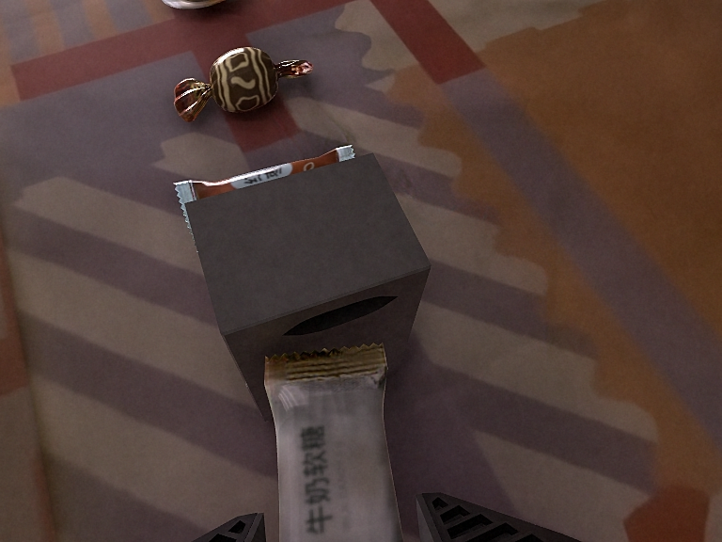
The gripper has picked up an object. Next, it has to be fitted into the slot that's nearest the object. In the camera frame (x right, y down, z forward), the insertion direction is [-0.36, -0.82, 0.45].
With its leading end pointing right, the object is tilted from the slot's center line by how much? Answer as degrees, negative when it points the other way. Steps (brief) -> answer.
Leading end at (324, 348)
30 mm back along its center line: (338, 497)
If it were straight, that would be at (377, 490)
The difference has a component of 37.4 px left
At about 5.53 px/mm, that's 37.4 / 5.53 = 6.8 mm
Its back end leans asin(6.8 / 30) = 13° that way, so its leading end points right
So: 13
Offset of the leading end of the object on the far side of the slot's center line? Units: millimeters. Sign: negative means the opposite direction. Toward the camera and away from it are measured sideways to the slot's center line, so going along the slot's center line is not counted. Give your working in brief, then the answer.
Leading end at (324, 348), slot at (341, 316)
Gap along the axis ≈ 4.1 mm
Pushed straight in, it lands at (318, 331)
Its miss has a component of 5.9 px farther from the camera
Scale that way ≈ 1.8 px/mm
Offset = 5.9 / 1.8 = 3.3 mm
So: 3.3
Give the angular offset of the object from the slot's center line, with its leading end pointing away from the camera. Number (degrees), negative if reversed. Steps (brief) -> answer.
If it were straight, the object would be seen about 70° from end-on
It's seen about 62° from end-on
Its back end leans 70 - 62 = 8° closer to the camera, so its leading end points farther from the camera
So: 8
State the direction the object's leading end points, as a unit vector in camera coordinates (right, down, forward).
[-0.13, -0.80, 0.58]
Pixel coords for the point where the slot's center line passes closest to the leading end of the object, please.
(348, 333)
